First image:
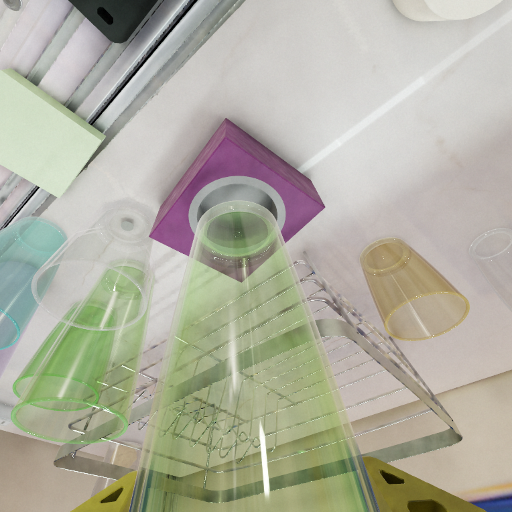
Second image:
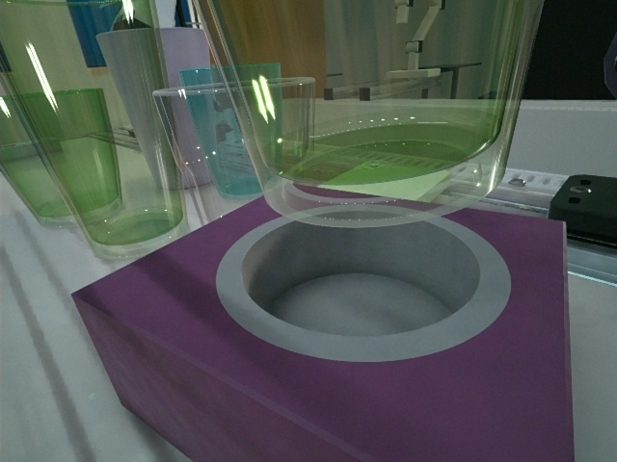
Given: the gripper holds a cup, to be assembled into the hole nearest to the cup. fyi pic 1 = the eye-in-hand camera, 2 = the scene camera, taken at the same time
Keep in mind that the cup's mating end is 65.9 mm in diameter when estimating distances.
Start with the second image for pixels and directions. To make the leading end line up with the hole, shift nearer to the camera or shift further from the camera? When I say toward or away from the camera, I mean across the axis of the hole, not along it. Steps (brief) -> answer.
The second image: leading end at (375, 177), hole at (354, 255)
The first image: leading end at (237, 230), hole at (237, 218)
Let g be the gap along the axis, d the offset away from the second image's camera, and s the offset to the right in the second image
s ≈ 5.8 mm
In the second image it looks 20.8 mm out along the axis: 0.86 g + 0.5 d - 0.02 s = 20.8
In the first image it looks -0.4 mm across the axis (right is positive): -0.97 d + 0.26 s = -0.4
Solving: g = 23.2 mm, d = 2.0 mm
=> nearer
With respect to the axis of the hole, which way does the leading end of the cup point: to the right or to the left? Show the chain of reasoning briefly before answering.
Leading end at (375, 177)
30 mm back along its center line: (366, 53)
If it were straight, that would be at (377, 51)
The difference has a component of 11.6 px to the left
At about 4.45 px/mm, that's 11.6 / 4.45 = 2.6 mm
Its back end leans asin(2.6 / 30) = 5° that way, so its leading end points to the right
=> right
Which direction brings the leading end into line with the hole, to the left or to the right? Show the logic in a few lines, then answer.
Leading end at (375, 177), hole at (354, 255)
Gap along the axis ≈ 23.1 mm
Pushed straight in, it lands at (374, 252)
Its miss has a component of 19.7 px to the right
Scale that way ≈ 3.42 px/mm
Offset = 19.7 / 3.42 = 5.8 mm
=> left
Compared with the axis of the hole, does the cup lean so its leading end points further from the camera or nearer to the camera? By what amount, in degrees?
further, 2 deg
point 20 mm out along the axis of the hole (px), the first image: (238, 234)
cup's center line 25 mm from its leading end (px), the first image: (238, 257)
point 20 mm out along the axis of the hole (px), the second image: (353, 191)
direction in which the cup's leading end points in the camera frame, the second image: [0.16, 0.88, 0.45]
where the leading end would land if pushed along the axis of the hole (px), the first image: (236, 212)
